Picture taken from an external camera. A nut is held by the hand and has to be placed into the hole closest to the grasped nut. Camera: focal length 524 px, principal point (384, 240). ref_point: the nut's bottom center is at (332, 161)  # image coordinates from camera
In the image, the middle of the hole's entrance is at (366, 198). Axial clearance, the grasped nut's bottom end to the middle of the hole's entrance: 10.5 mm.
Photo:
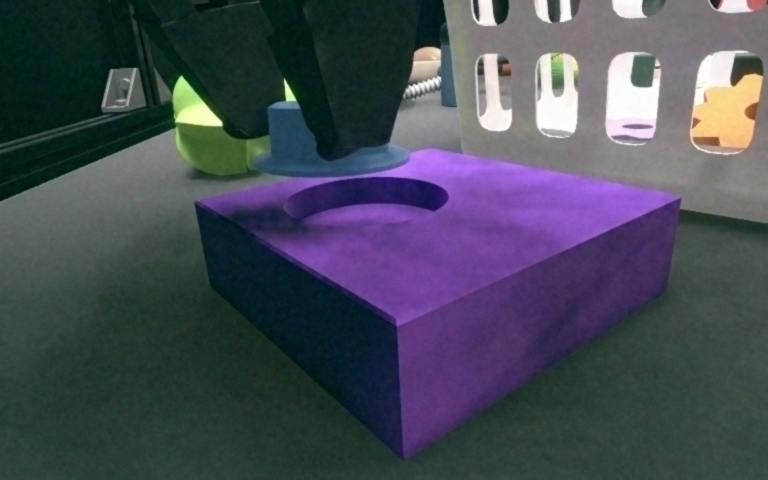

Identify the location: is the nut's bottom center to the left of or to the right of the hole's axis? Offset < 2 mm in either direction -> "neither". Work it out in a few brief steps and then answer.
Bottom at (332, 161), hole at (366, 198)
Gap along the axis ≈ 10.5 mm
Pushed straight in, it lands at (336, 207)
Its miss has a component of 30.0 px left
Scale that way ≈ 4.34 px/mm
Offset = 30.0 / 4.34 = 6.9 mm
So: Left
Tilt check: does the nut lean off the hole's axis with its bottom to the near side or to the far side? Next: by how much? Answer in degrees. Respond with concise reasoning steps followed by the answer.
If it were straight, the nut would be seen about 77° from end-on
It's seen about 79° from end-on
Its back end leans 79 - 77 = 2° to the far side, so its bottom points to the near side
So: Near side, 2 deg
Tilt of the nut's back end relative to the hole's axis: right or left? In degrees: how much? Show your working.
Bottom at (332, 161)
10 mm back along its center line: (330, 115)
If it were straight, that would be at (328, 115)
The difference has a component of 1.4 px right
At about 4.75 px/mm, that's 1.4 / 4.75 = 0.3 mm
Its back end leans asin(0.3 / 10) = 2° that way, so its bottom points left
So: Right, 2 deg
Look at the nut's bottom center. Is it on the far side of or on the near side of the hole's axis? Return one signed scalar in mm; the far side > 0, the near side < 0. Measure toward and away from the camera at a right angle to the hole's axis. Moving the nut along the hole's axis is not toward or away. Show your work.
Bottom at (332, 161), hole at (366, 198)
Gap along the axis ≈ 10.5 mm
Pushed straight in, it lands at (336, 207)
Its miss has a component of 7.2 px to the near side
Scale that way ≈ 1.28 px/mm
Offset = 7.2 / 1.28 = 5.6 mm
So: -5.6
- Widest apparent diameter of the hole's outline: 165 px
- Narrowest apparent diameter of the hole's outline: 48 px
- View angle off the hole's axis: 73 deg
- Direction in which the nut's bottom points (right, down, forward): [0.03, 0.94, 0.34]
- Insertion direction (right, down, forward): [0.05, 0.93, 0.37]
